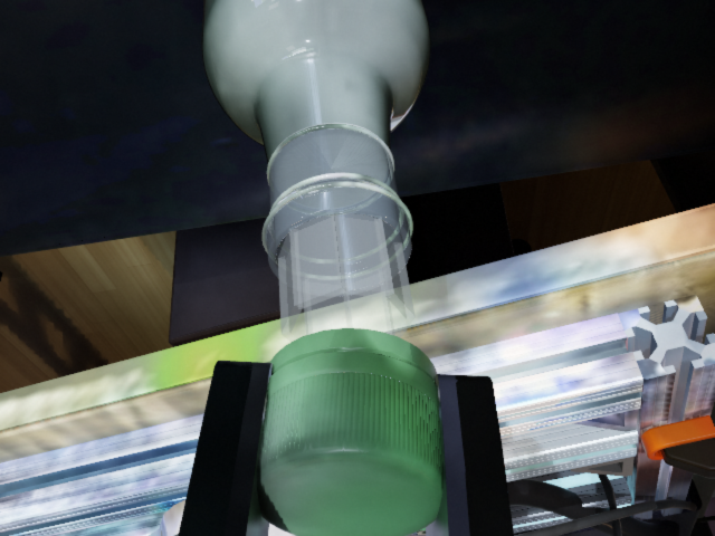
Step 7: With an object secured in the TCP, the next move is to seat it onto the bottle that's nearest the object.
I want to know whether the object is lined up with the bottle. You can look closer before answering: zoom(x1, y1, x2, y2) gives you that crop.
zoom(200, 206, 530, 536)
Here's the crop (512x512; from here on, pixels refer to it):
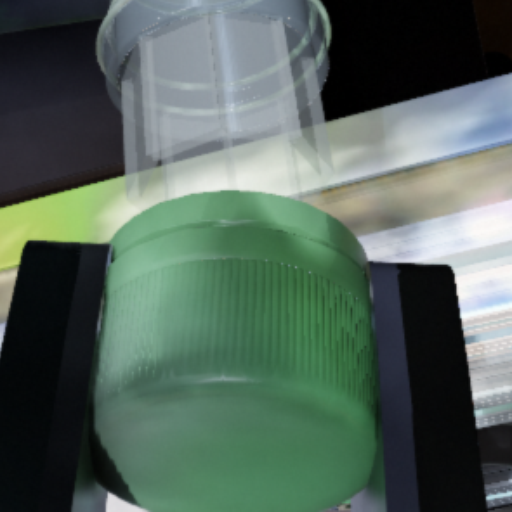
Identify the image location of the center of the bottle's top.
(230, 186)
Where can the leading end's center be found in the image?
(235, 275)
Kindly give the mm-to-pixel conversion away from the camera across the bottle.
5.2
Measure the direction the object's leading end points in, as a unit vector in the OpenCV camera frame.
[0.02, -0.70, 0.71]
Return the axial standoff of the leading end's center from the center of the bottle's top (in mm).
10.1
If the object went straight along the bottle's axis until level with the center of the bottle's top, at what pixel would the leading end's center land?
(225, 183)
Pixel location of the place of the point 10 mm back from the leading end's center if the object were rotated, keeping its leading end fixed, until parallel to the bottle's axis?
(247, 377)
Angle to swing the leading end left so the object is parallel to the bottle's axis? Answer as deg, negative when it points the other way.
+6
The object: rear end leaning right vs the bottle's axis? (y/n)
No
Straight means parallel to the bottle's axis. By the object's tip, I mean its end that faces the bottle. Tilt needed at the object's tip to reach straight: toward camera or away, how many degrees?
Toward, 9°
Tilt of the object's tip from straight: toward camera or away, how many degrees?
Away, 9°
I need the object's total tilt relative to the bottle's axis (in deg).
11
